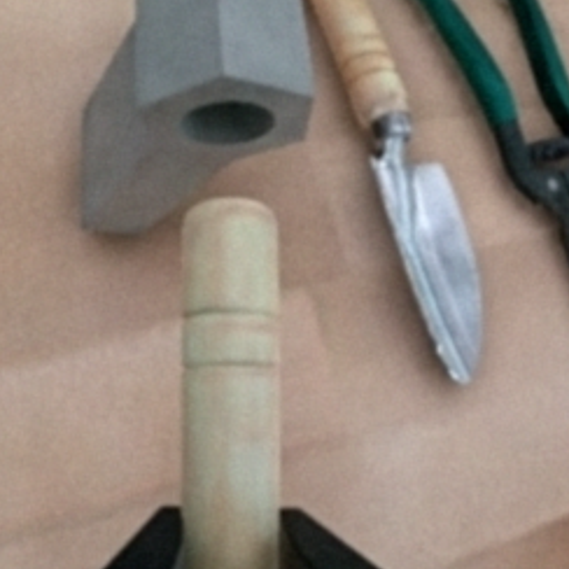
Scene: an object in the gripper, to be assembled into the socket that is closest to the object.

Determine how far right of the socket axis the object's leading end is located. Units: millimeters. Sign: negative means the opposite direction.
-1
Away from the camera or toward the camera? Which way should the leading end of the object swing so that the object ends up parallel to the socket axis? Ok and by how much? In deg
0 degrees
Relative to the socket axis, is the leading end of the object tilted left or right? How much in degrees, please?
Right, 3 degrees
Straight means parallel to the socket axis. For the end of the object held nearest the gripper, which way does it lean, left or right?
left
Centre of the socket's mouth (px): (227, 124)
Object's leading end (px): (229, 207)
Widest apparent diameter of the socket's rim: 97 px
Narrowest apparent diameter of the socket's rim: 43 px
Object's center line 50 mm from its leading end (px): (229, 488)
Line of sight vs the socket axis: 63 degrees
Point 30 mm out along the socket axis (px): (237, 275)
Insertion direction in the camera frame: [-0.06, -1.00, 0.05]
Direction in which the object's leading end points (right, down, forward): [0.00, -1.00, 0.05]
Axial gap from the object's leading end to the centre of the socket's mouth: 17 mm
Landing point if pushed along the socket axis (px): (224, 124)
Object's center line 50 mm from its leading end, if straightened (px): (247, 487)
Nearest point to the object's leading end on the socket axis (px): (233, 207)
